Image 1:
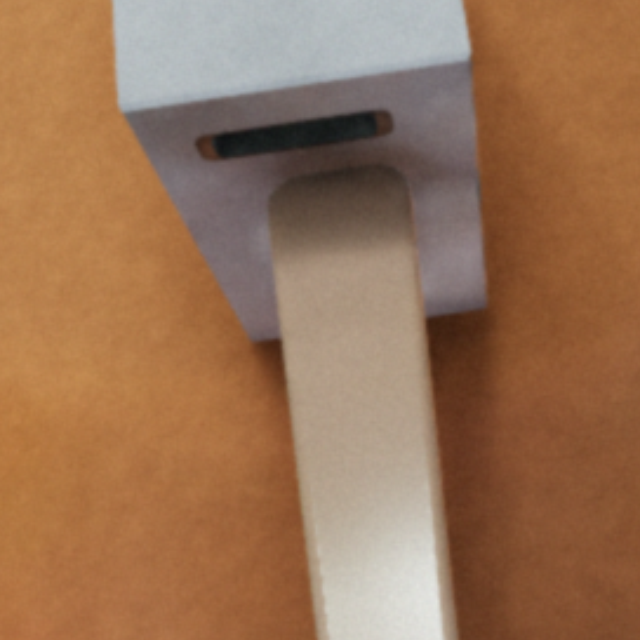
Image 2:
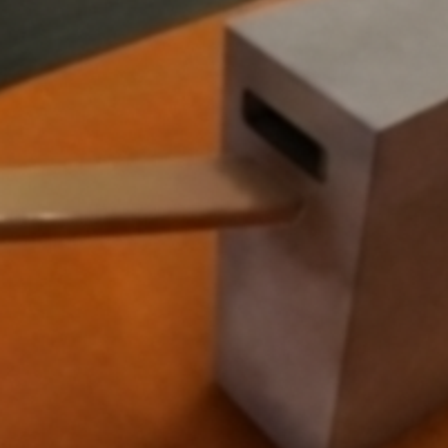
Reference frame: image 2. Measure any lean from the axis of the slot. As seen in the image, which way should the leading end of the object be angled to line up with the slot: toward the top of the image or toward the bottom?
top

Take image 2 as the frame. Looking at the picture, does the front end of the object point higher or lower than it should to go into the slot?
lower

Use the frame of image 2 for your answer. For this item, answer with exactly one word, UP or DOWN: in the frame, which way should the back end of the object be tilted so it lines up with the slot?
DOWN

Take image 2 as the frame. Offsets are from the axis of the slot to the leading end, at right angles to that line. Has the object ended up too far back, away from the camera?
Yes

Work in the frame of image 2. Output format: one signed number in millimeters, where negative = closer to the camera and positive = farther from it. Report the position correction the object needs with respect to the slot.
-1.8

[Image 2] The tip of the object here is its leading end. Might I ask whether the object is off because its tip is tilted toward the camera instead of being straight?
No

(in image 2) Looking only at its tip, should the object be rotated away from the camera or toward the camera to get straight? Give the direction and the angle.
Toward the camera, 16°

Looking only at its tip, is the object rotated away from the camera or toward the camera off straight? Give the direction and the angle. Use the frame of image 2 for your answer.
Away from the camera, 16°

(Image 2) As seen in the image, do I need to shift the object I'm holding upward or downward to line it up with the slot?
upward

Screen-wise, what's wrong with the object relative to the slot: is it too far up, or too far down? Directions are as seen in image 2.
It's too far down on the screen.
